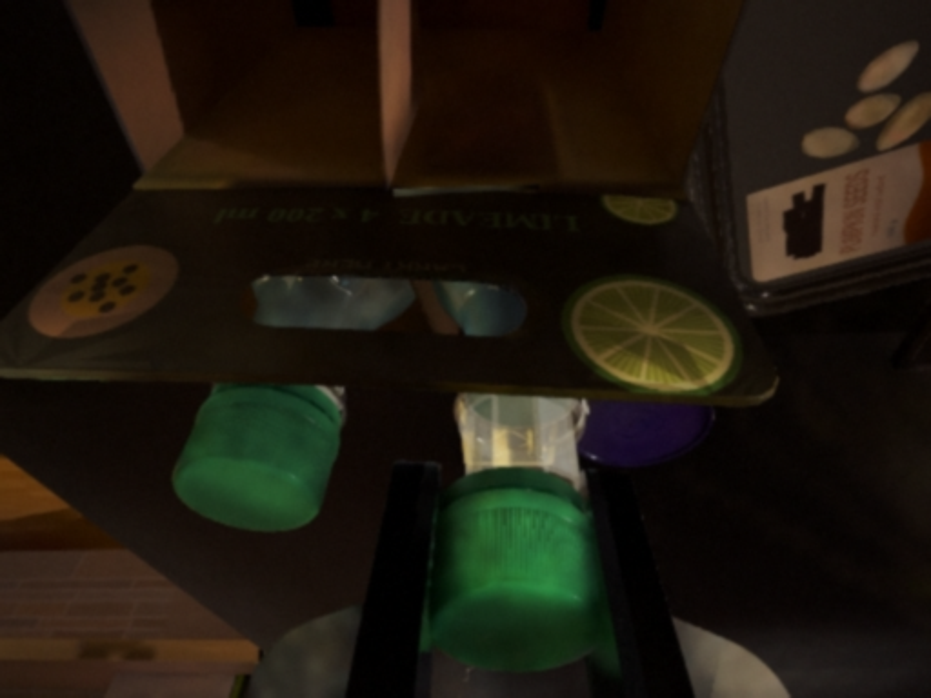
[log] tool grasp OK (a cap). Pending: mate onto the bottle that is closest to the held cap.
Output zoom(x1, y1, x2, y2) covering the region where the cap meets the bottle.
zoom(330, 338, 690, 698)
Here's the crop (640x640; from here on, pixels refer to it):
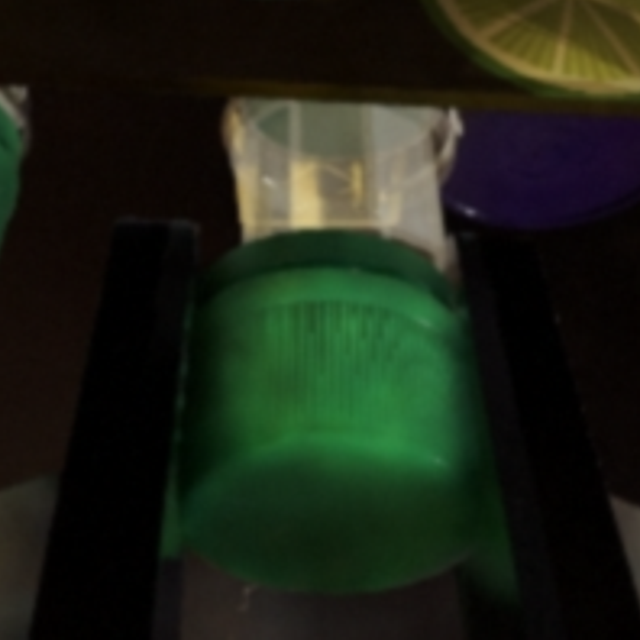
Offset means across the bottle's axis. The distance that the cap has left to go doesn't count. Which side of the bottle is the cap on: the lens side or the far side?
the lens side
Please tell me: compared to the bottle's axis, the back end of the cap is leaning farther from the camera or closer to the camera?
Closer
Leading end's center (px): (321, 316)
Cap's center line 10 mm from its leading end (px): (324, 418)
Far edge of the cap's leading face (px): (325, 392)
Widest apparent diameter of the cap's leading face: 270 px
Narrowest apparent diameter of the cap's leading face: 164 px
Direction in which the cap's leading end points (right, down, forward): [0.04, -0.60, 0.80]
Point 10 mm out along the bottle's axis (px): (351, 378)
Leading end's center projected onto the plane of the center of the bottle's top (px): (320, 268)
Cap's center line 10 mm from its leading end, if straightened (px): (324, 426)
